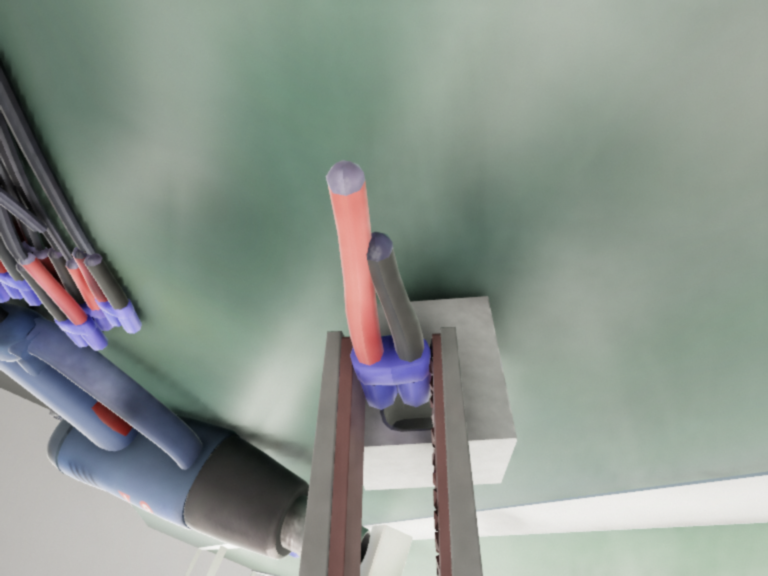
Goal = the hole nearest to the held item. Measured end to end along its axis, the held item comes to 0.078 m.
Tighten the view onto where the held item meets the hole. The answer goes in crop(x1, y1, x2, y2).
crop(230, 240, 500, 510)
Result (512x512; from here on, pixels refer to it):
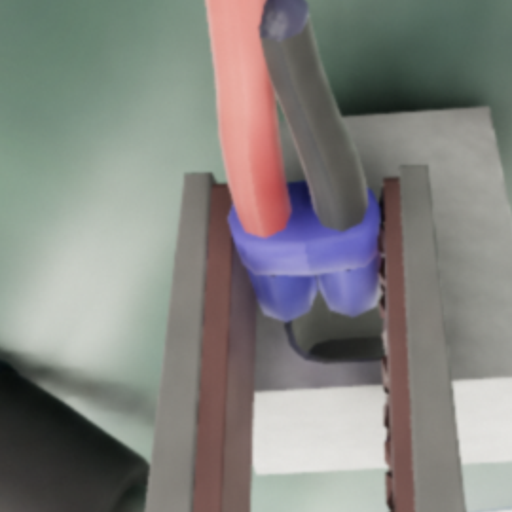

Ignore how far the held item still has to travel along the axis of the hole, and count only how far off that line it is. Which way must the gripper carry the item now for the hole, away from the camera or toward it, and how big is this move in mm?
Toward the camera, 4.4 mm.

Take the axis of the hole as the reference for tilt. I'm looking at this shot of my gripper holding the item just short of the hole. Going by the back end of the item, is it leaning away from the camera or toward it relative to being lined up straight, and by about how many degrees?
Toward the camera, 3°

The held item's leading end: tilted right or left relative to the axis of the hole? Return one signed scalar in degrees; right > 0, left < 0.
1
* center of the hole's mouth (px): [362, 321]
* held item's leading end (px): [319, 291]
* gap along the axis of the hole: 1.3 mm
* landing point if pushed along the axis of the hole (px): [319, 295]
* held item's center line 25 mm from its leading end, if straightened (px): [307, 198]
